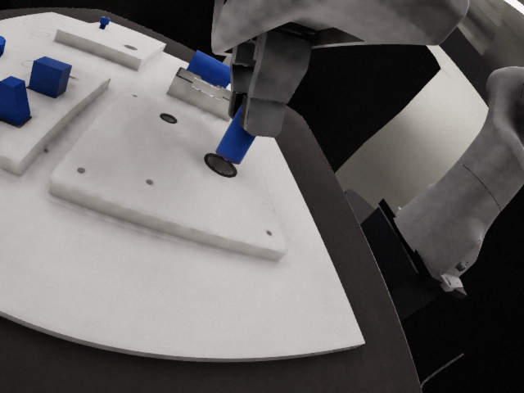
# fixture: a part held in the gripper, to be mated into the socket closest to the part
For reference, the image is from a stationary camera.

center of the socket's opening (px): (221,164)
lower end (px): (227,157)
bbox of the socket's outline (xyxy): [207, 155, 233, 174]
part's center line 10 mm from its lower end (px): (235,142)
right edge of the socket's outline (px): (233,172)
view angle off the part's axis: 78°
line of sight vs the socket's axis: 62°
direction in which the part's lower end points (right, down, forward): [-0.50, 0.83, 0.27]
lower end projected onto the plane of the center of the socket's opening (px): (221,166)
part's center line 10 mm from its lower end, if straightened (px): (236,144)
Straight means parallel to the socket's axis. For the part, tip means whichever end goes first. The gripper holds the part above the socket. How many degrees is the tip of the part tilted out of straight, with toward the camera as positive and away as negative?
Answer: +14°
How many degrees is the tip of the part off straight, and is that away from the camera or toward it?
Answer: 14°, toward the camera
